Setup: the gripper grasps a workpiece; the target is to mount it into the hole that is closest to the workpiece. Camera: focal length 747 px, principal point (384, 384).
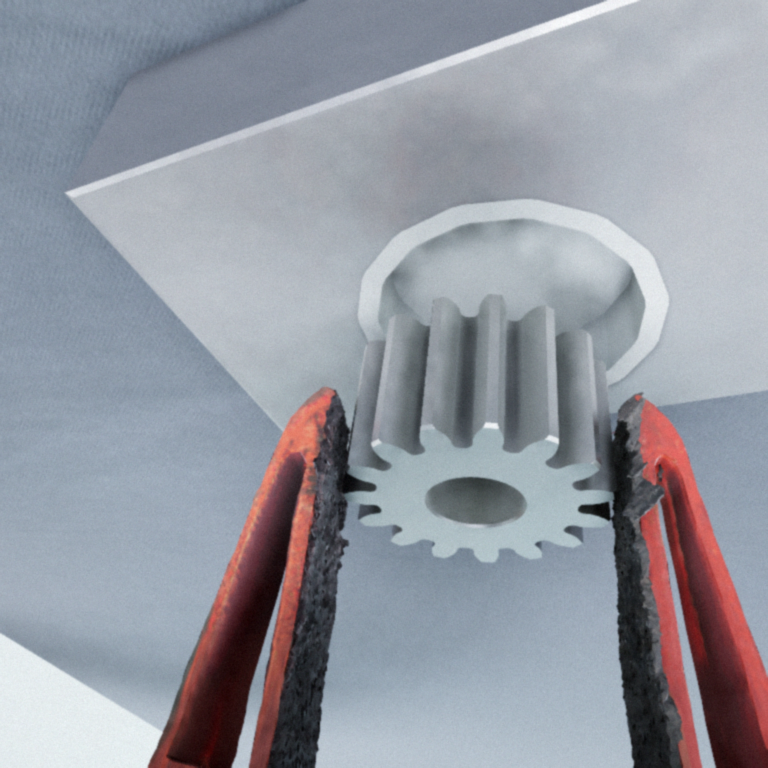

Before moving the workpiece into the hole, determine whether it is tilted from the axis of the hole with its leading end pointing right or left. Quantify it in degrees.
0°
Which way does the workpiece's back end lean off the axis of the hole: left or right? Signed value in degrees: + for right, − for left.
0
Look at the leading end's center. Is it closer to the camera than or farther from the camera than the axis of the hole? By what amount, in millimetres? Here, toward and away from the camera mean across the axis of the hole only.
1.4 mm farther
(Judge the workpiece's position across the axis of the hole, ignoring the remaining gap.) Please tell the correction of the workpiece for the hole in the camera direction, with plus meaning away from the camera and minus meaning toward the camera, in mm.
-1.4 mm
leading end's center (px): (480, 377)
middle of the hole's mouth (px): (507, 321)
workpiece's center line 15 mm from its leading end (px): (477, 448)
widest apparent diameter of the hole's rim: 268 px
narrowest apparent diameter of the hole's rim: 179 px
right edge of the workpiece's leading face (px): (604, 381)
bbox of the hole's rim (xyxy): [378, 218, 645, 398]
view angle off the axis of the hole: 48°
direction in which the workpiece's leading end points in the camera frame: [0.11, -0.78, 0.61]
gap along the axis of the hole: 12.4 mm
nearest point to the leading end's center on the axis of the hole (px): (506, 373)
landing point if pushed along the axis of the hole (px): (482, 325)
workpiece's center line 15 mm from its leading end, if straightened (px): (477, 449)
